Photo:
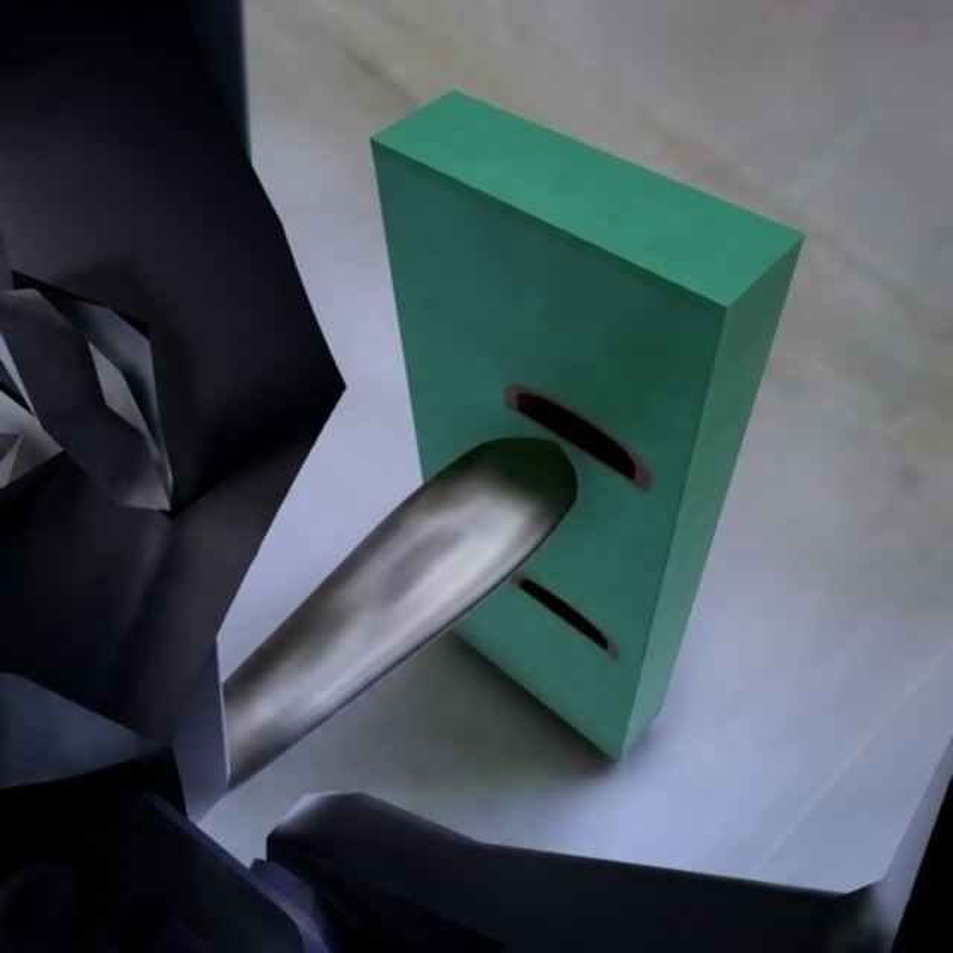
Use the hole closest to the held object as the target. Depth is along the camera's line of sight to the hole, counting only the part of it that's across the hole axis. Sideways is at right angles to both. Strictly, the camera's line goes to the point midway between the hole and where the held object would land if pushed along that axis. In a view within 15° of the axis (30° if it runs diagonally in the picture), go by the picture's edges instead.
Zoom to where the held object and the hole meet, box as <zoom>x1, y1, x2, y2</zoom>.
<zoom>190, 330, 740, 880</zoom>
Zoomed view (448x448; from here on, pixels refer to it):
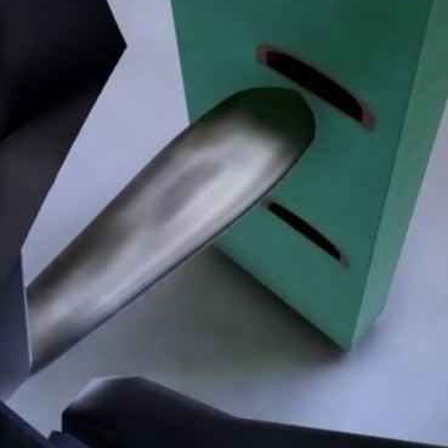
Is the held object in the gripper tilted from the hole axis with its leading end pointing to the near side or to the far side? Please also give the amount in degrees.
Far side, 9°
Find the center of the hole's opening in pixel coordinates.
(312, 80)
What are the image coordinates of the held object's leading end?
(295, 93)
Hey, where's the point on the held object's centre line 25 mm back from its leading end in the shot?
(218, 166)
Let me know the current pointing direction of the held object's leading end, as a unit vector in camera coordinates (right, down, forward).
[0.61, -0.55, 0.57]
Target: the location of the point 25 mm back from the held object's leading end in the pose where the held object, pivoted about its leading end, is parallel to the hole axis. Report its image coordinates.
(210, 171)
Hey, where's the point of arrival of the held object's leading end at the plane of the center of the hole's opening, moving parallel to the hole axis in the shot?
(311, 78)
